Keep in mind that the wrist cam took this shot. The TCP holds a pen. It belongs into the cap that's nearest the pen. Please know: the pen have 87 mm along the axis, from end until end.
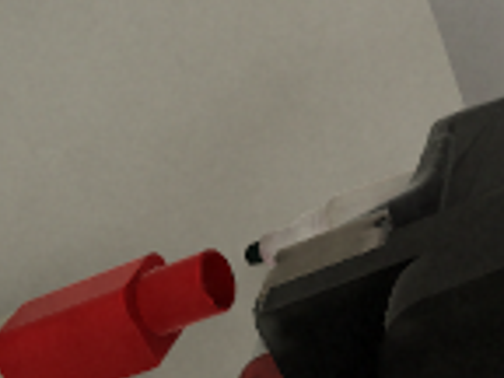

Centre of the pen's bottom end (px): [246, 257]
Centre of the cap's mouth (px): [218, 280]
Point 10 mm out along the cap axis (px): [279, 257]
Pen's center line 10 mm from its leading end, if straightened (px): [306, 235]
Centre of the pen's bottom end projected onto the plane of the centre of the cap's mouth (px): [236, 260]
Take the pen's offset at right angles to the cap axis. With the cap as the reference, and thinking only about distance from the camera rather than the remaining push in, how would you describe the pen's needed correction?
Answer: Closer to the camera
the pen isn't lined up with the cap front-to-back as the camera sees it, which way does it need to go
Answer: forward, toward the camera
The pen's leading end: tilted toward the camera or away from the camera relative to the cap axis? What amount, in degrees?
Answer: 0°
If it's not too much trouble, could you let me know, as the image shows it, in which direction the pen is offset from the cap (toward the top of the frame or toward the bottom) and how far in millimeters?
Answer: Toward the top of the frame, 1.6 mm
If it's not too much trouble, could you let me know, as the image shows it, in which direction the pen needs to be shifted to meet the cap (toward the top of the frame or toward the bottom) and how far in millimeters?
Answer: Toward the bottom of the frame, 1.6 mm
